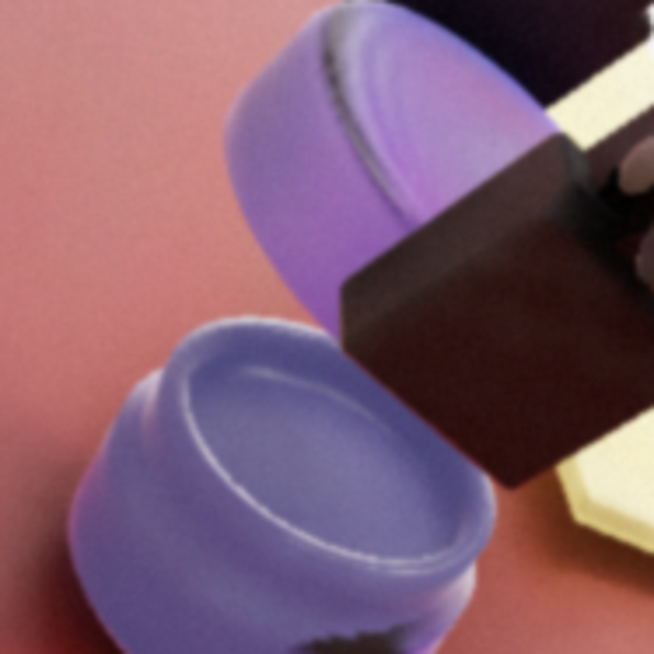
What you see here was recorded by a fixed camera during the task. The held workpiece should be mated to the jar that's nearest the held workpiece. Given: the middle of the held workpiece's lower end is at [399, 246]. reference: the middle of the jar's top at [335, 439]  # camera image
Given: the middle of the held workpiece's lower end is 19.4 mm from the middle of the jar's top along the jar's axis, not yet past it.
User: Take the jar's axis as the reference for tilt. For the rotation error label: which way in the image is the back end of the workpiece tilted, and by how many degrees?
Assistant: Right, 14.6°
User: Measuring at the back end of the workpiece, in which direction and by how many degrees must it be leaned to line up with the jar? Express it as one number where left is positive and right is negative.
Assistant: +14.6°
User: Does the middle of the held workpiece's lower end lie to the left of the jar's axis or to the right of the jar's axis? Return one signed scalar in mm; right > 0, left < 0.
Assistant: -4
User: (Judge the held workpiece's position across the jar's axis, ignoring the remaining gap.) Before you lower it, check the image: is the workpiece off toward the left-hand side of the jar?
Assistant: Yes
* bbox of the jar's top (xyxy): [163, 316, 496, 576]
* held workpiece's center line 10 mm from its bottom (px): [484, 167]
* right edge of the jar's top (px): [494, 534]
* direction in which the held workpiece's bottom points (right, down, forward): [-0.66, 0.61, 0.45]
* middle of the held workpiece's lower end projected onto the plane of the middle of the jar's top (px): [296, 422]
